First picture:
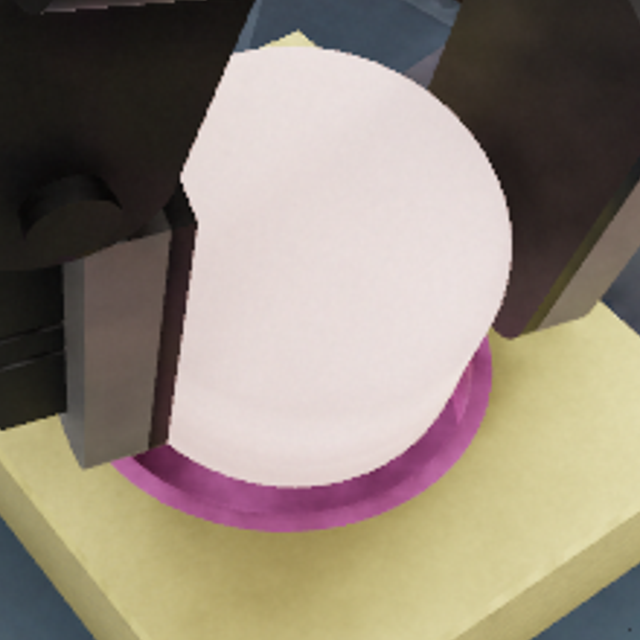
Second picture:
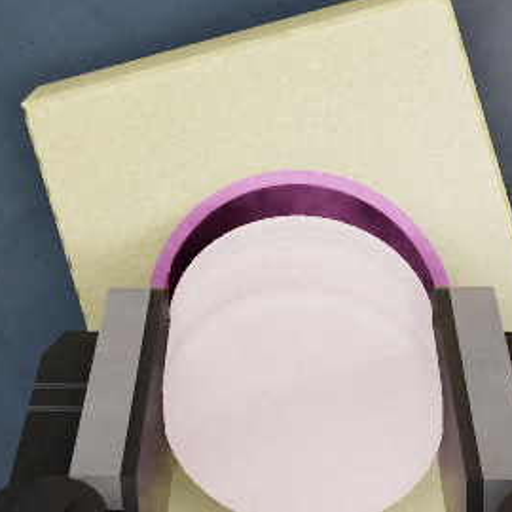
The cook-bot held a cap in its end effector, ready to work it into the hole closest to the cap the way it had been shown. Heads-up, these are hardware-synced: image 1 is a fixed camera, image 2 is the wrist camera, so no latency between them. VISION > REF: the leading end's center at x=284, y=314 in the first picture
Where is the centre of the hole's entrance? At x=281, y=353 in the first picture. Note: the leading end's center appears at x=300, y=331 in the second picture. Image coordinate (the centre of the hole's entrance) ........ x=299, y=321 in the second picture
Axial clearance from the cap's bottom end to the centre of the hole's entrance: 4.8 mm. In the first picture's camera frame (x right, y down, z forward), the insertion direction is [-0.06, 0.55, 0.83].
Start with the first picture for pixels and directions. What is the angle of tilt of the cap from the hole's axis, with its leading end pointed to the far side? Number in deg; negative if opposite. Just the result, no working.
14
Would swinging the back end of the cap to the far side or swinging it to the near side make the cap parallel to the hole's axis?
far side
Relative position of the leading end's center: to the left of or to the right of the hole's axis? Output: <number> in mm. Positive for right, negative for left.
0.1
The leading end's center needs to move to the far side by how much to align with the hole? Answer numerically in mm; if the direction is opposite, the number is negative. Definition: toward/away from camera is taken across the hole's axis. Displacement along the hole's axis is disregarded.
-0.4
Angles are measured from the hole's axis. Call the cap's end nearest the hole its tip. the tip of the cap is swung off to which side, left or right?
left
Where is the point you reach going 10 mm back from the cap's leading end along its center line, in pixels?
x=301, y=258
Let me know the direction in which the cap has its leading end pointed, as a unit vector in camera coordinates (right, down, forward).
[-0.17, 0.32, 0.93]
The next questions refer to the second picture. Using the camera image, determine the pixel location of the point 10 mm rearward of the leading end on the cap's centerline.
x=301, y=380
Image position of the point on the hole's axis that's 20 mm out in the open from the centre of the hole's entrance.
x=296, y=376
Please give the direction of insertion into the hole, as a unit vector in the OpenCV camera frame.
[0.14, -0.06, 0.99]
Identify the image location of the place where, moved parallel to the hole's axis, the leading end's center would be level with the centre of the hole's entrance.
x=301, y=319
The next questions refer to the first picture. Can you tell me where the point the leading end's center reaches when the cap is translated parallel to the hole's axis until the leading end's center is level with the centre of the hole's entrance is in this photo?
x=282, y=350
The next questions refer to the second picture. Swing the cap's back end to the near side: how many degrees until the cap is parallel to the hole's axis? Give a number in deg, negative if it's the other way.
16
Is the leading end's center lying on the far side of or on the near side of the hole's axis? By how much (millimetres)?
0.3 mm to the near side
